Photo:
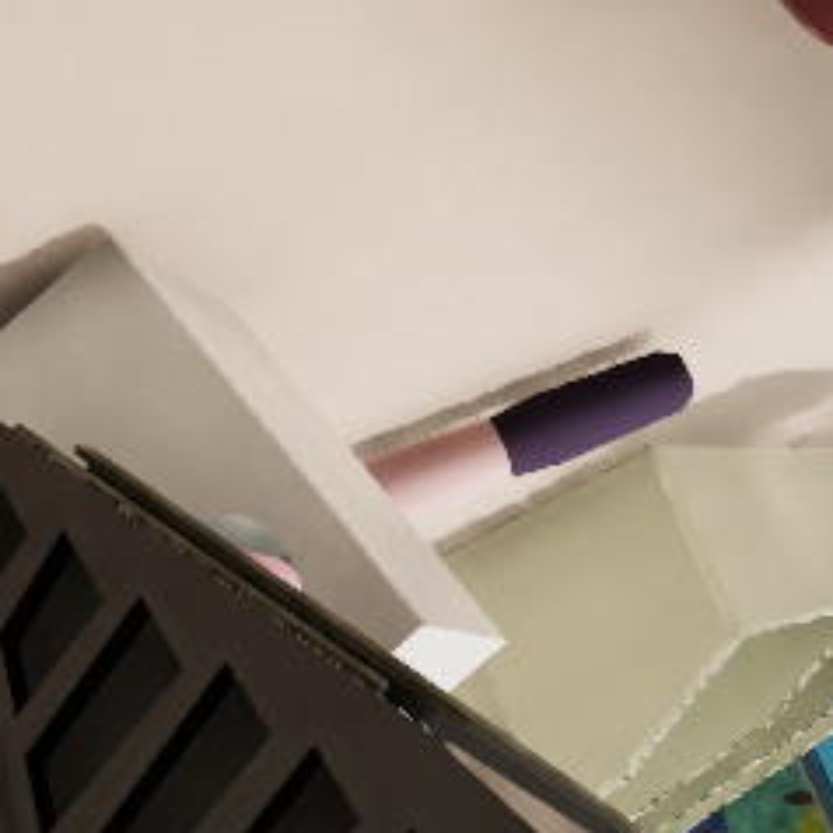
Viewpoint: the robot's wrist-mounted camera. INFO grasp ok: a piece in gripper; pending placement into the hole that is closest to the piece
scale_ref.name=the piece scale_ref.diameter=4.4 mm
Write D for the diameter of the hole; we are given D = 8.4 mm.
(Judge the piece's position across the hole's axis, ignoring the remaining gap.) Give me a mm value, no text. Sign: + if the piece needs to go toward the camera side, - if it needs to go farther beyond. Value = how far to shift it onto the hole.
-4.8
